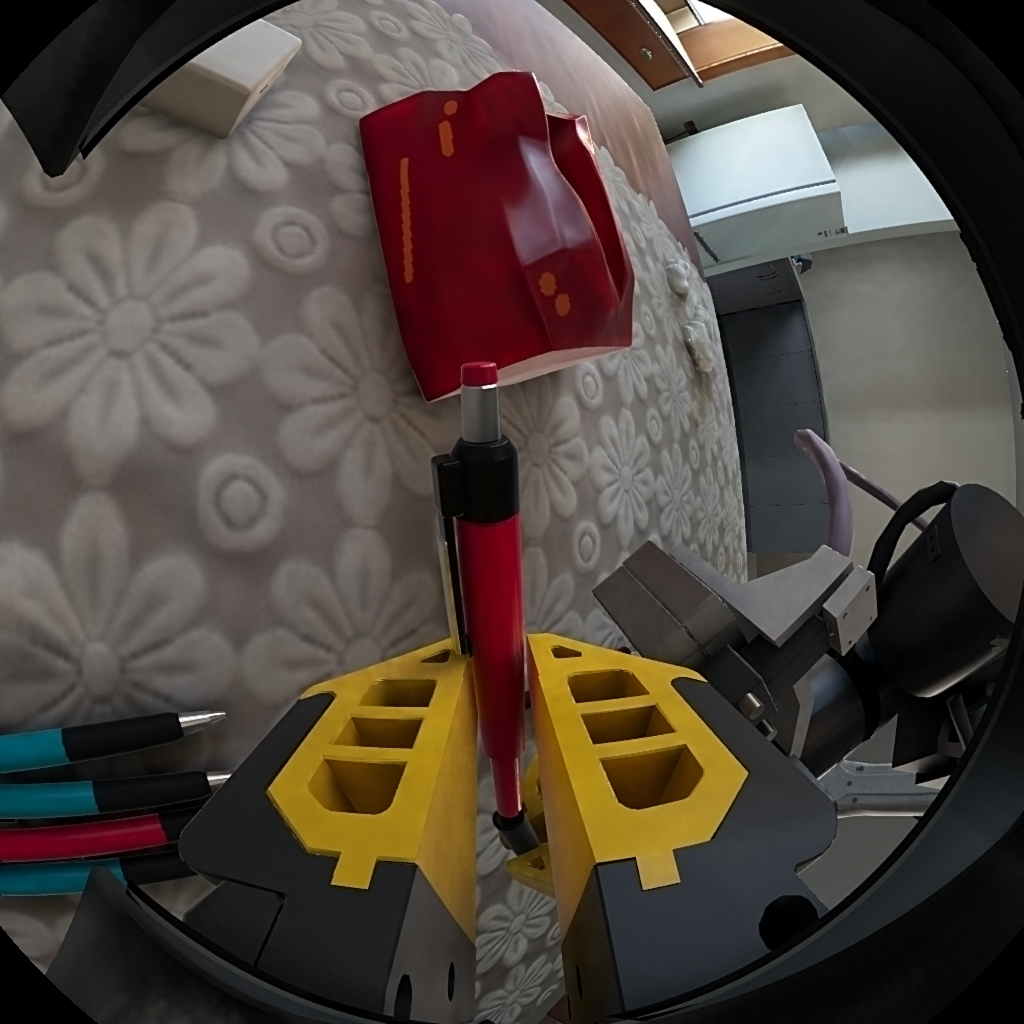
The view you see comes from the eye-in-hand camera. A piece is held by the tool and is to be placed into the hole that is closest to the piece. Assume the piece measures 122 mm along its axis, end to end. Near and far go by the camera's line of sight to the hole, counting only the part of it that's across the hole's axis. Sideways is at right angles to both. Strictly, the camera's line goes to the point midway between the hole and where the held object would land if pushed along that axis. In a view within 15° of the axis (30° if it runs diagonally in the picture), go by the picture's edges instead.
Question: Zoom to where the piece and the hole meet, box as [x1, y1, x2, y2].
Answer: [450, 750, 550, 850]
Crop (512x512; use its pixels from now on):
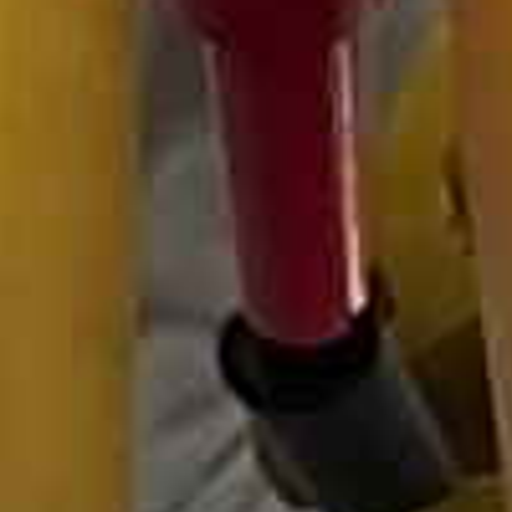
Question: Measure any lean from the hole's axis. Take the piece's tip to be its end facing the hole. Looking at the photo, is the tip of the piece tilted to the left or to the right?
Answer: To the left.
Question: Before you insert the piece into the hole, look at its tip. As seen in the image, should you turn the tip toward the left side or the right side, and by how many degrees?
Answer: The right side, 10 degrees
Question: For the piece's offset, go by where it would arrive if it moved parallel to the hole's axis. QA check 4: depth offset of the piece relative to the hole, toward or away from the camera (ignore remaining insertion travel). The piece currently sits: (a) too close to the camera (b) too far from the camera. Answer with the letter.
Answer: a
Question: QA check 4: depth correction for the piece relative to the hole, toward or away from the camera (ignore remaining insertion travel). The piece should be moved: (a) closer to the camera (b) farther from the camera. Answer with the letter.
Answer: b
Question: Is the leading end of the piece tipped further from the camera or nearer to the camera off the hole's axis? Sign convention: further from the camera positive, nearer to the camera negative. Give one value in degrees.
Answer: 7
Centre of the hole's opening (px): [298, 345]
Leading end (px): [303, 292]
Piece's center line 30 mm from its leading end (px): [280, 27]
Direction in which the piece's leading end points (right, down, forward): [0.03, 0.90, 0.43]
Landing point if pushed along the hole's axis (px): [345, 365]
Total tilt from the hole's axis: 12°
